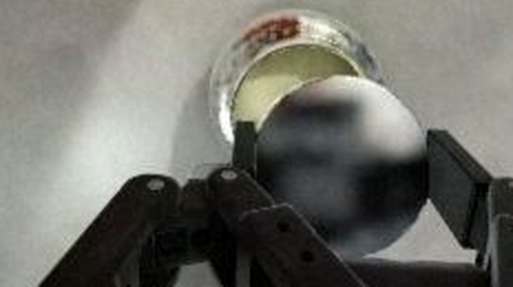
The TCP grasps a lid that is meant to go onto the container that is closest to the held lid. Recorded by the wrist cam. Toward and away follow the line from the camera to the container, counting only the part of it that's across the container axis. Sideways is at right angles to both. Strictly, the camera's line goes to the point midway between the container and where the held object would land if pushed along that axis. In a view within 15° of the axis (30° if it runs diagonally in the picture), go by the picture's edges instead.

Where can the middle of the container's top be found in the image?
[304, 117]

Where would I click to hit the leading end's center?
[334, 161]

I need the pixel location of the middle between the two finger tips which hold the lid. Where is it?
[335, 143]

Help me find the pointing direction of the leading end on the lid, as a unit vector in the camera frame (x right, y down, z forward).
[0.02, 0.07, 1.00]

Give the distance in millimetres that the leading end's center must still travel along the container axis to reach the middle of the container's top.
Can't tell exactly at this size: roughly 0 to 16 mm. A closer look would help.

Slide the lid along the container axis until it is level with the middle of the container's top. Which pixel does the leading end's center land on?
[328, 150]

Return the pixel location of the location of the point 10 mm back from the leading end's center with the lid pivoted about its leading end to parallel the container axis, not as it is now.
[340, 172]

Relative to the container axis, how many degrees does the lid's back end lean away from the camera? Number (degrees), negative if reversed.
-12.9

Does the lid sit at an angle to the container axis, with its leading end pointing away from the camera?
yes

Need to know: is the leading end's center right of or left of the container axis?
right

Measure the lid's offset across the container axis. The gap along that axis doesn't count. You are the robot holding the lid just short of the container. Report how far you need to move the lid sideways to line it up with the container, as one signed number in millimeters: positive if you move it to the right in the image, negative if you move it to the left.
-3 mm

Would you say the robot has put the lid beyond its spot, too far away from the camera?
Yes
